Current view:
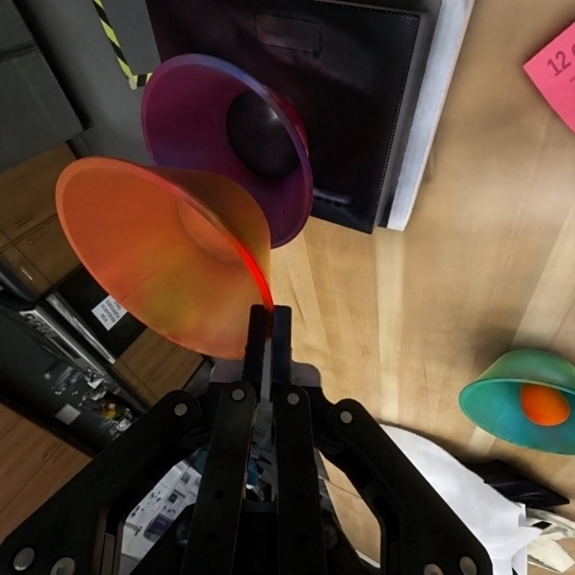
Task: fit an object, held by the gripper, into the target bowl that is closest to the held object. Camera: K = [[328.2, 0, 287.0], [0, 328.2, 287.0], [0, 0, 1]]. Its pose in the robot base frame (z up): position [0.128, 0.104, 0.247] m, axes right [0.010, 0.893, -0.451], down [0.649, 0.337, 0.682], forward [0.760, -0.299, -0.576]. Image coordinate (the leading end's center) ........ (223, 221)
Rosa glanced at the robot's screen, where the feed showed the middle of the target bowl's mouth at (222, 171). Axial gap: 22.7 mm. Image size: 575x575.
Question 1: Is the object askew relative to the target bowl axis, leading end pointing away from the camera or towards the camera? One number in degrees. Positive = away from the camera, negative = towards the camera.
5

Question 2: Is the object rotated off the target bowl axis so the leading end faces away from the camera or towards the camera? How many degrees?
5° away

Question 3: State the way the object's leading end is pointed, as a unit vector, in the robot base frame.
[0.06, -0.05, -1.00]

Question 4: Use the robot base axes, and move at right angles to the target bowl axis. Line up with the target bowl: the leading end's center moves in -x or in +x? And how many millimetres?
17.3 mm -x

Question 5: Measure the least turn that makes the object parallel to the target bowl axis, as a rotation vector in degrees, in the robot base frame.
[3, 4, 0]

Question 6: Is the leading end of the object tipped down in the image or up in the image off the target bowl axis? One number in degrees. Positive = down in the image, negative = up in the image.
0

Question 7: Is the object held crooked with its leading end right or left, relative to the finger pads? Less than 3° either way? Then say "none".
Right

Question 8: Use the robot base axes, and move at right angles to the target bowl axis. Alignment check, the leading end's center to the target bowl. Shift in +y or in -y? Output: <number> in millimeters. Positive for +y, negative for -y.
-13.3
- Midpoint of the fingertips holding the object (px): (270, 317)
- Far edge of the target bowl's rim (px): (186, 209)
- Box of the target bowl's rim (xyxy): [145, 66, 303, 245]
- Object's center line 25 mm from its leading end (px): (199, 245)
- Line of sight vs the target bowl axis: 48°
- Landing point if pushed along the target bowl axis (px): (243, 201)
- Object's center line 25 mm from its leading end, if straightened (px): (198, 246)
